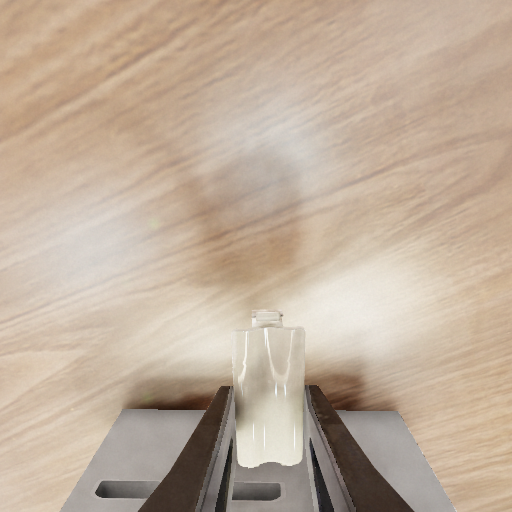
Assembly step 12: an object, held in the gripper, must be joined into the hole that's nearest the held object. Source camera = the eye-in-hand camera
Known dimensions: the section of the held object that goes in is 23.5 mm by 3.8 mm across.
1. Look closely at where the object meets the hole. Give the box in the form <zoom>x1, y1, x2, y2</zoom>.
<zoom>120, 222, 410, 512</zoom>
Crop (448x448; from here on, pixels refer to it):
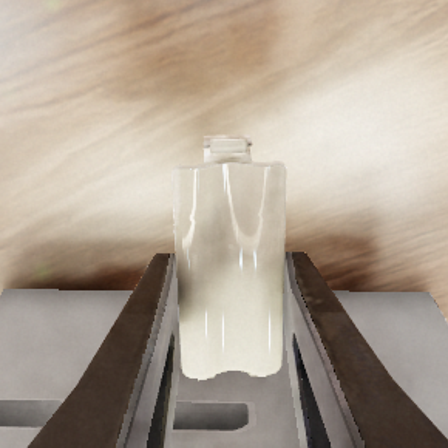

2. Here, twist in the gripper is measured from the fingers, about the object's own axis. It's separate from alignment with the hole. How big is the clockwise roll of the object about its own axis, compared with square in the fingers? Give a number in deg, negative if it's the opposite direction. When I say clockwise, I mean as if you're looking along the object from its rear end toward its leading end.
-3

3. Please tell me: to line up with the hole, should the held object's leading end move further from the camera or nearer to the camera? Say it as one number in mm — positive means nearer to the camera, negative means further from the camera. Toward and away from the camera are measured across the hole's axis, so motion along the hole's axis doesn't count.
-7.2

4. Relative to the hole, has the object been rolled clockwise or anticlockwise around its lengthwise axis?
Anticlockwise

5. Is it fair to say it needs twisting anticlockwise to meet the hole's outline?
No

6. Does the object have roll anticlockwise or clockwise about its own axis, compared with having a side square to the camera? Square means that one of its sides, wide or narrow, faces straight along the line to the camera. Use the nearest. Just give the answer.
Anticlockwise

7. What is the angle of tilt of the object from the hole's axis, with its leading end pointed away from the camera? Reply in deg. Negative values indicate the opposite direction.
-1

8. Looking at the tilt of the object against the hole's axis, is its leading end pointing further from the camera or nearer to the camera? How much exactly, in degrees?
1 degree nearer
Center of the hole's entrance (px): (199, 415)
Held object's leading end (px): (231, 375)
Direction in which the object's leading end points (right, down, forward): [0.02, 0.97, 0.26]
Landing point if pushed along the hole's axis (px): (232, 446)
